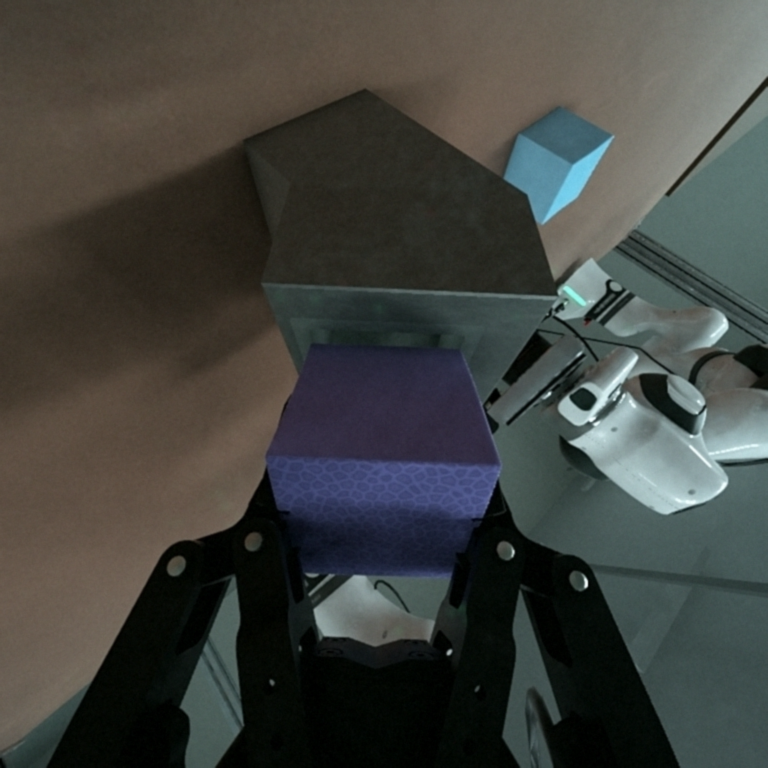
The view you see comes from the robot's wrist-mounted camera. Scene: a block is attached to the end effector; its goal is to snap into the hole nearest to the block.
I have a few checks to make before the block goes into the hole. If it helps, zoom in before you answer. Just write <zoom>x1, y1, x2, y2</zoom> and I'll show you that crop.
<zoom>220, 250, 570, 600</zoom>
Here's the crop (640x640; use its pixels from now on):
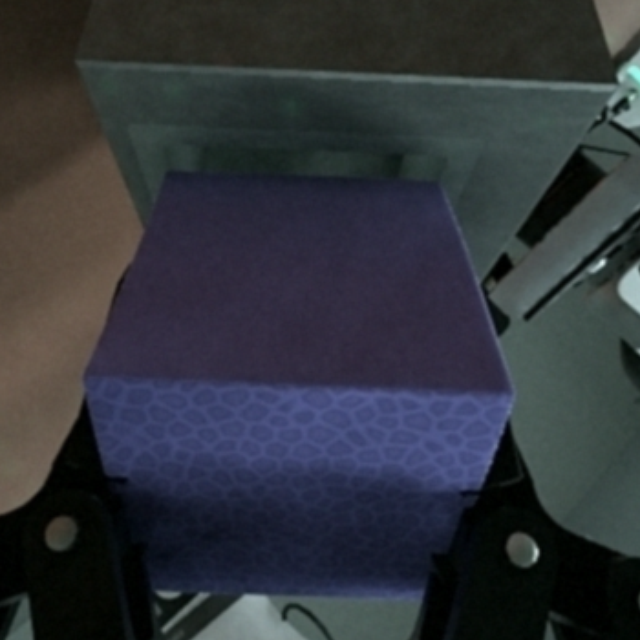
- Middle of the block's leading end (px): (298, 282)
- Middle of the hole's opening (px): (301, 224)
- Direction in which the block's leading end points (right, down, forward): [0.01, -0.57, 0.82]
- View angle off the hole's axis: 59°
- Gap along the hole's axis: 17 mm
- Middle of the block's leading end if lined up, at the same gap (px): (299, 283)
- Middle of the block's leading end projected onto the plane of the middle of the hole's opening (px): (300, 224)
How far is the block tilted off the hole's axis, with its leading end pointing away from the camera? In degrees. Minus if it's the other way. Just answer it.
26
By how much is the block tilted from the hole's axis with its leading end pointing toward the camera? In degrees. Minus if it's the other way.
-26
